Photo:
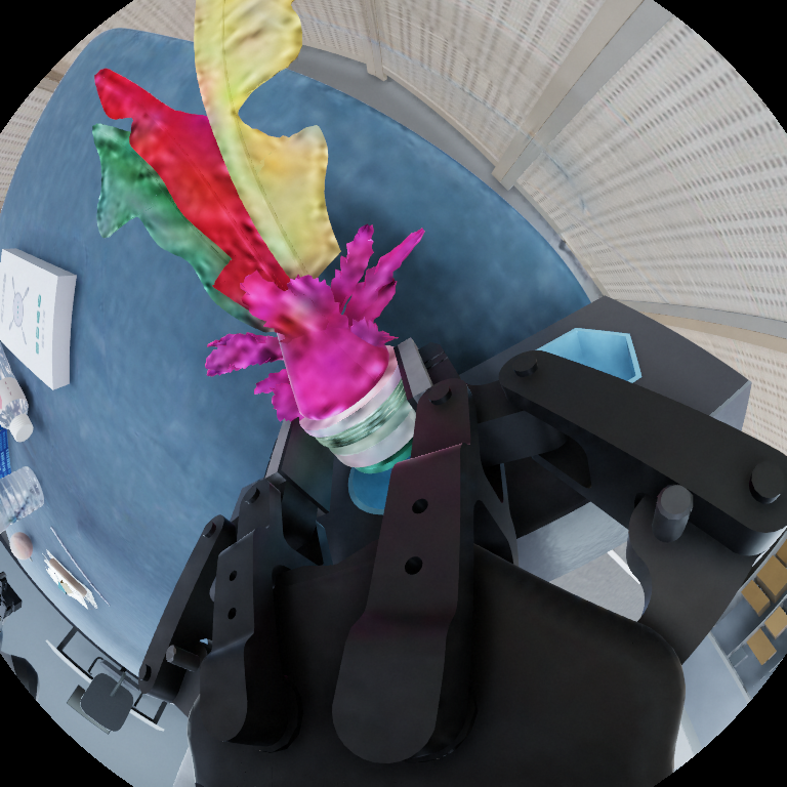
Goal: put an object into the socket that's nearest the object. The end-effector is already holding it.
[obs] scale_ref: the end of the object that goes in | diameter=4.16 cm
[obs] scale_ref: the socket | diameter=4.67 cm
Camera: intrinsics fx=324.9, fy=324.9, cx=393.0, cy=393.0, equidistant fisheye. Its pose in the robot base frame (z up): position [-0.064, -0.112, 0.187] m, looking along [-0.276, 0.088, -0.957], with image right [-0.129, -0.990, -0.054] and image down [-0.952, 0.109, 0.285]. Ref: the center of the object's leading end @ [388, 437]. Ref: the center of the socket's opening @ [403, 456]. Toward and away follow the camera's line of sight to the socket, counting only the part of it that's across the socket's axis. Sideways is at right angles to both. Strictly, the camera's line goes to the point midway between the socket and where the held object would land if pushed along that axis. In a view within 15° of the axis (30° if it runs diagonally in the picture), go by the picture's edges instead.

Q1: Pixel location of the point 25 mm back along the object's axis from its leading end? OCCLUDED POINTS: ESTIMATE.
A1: [350, 389]

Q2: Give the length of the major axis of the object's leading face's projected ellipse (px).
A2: 91

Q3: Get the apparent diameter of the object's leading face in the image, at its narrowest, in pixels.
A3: 51

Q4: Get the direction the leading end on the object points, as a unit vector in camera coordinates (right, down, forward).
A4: [0.51, 0.72, 0.47]

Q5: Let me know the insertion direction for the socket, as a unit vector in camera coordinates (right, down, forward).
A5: [0.51, 0.73, 0.46]

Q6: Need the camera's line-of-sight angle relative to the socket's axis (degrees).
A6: 53

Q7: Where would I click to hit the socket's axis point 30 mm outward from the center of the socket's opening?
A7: [358, 398]

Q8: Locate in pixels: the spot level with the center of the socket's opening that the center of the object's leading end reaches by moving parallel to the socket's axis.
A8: [398, 449]

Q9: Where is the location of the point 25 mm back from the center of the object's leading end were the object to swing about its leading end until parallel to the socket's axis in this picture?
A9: [350, 388]

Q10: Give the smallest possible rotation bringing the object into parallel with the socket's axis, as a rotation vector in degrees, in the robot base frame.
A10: [0, 1, 0]

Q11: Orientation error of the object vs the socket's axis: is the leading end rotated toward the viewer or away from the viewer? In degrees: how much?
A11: 1 degree away

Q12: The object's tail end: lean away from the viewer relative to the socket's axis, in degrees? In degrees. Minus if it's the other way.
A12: -1

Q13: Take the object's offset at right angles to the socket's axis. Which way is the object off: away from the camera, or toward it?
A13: away

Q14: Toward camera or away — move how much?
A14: 5.3 mm toward the camera.

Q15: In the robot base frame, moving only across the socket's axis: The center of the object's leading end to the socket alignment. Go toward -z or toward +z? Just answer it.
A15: +z

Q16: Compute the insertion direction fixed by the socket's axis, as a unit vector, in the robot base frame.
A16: [-0.88, -0.39, -0.26]

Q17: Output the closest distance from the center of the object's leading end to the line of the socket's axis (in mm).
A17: 5.3
